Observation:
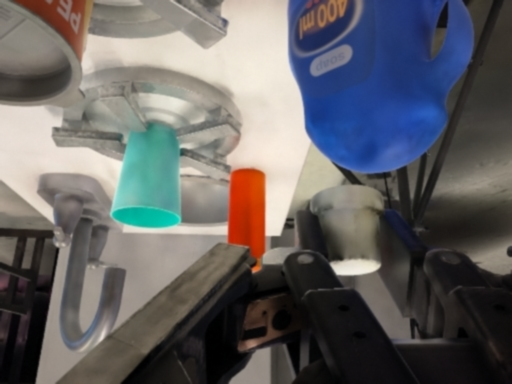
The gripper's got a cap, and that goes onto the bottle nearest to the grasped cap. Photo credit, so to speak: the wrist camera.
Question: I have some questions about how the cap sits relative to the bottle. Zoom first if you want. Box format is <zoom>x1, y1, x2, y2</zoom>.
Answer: <zoom>240, 120, 420, 300</zoom>
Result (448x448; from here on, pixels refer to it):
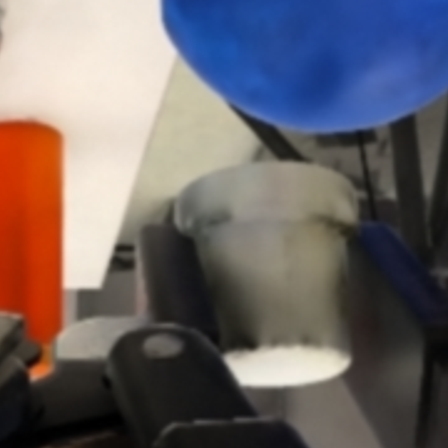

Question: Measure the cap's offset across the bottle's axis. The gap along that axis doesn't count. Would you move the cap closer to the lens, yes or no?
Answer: No

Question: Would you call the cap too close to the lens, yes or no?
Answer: Yes

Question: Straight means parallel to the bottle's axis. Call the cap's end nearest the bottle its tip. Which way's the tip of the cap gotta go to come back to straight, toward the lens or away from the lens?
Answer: Toward

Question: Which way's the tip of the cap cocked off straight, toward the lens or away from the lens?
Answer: Away

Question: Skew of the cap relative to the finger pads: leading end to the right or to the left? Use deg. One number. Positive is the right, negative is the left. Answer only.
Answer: 0.8
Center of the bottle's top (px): [356, 117]
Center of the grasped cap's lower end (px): [263, 199]
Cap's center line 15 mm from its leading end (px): [271, 298]
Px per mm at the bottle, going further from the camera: 2.7
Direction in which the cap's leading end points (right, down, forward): [0.01, -0.90, 0.43]
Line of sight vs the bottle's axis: 66.0°
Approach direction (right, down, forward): [0.01, -0.93, 0.37]
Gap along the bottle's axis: 16 mm
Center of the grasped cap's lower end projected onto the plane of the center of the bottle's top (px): [257, 99]
